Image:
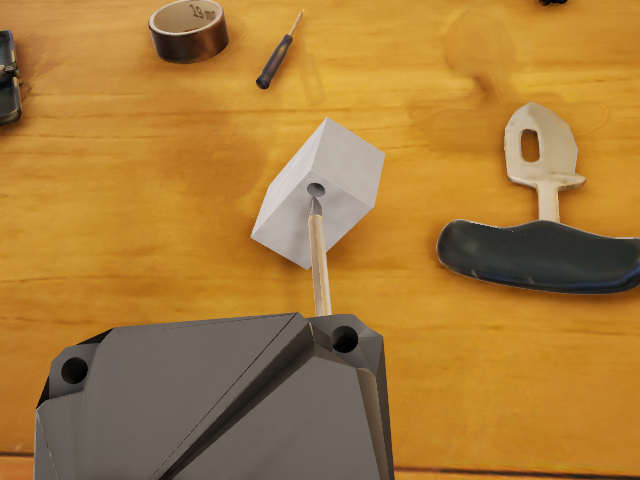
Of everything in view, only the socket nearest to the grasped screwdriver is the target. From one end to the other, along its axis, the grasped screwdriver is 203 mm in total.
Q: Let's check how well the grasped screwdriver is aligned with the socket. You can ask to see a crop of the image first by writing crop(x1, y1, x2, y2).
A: crop(250, 150, 350, 250)
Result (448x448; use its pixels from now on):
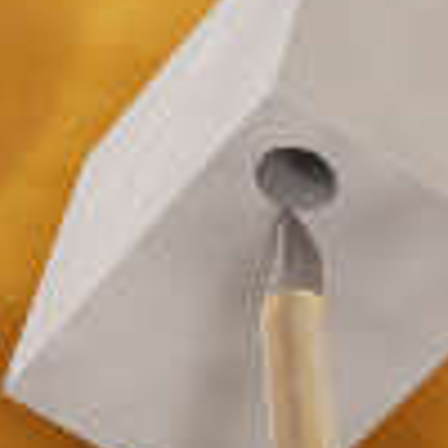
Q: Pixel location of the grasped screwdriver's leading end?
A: (284, 209)
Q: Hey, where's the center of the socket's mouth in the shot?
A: (296, 179)
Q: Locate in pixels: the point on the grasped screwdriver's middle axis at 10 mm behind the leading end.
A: (293, 310)
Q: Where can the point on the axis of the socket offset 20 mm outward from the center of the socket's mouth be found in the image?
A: (242, 358)
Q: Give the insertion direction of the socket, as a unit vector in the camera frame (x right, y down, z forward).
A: [0.19, -0.71, 0.68]
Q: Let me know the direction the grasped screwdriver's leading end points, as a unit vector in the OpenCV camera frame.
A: [-0.07, -0.80, 0.59]
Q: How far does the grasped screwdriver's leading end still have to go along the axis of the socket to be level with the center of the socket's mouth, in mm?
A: 3.3 mm
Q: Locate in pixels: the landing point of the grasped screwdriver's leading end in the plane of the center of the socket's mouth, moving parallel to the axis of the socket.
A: (293, 180)
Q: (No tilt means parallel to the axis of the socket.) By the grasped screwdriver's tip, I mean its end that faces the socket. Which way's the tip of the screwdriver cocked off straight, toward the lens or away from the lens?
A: Toward
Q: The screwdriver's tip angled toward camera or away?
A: toward
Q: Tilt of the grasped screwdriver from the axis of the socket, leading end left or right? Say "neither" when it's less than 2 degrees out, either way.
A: Left
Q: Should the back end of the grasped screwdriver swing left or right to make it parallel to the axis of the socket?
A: Left
